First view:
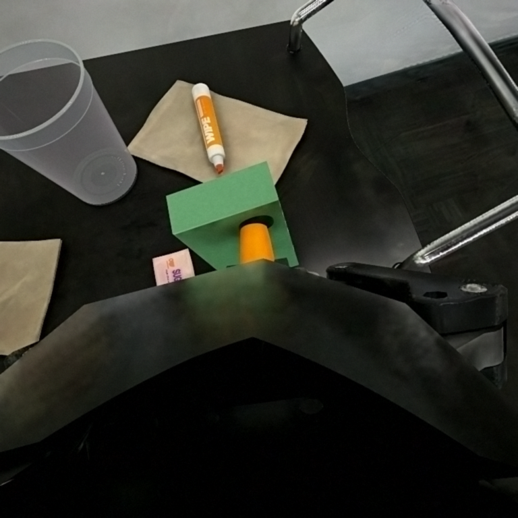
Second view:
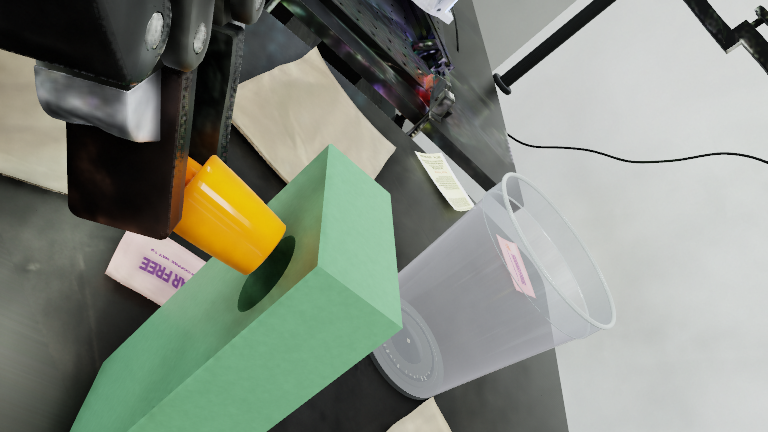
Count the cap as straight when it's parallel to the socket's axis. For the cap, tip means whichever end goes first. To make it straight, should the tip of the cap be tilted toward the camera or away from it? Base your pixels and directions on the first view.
The tip should be tilted 2° away from the camera.
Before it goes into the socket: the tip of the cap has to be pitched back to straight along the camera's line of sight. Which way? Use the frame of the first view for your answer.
Away from the lens
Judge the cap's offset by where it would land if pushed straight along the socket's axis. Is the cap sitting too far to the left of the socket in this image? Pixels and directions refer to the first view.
Yes
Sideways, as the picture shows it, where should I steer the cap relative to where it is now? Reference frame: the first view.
Further right
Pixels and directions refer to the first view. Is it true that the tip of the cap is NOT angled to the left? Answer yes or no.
yes
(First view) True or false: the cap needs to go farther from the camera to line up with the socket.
True
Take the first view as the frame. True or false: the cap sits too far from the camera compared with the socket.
False
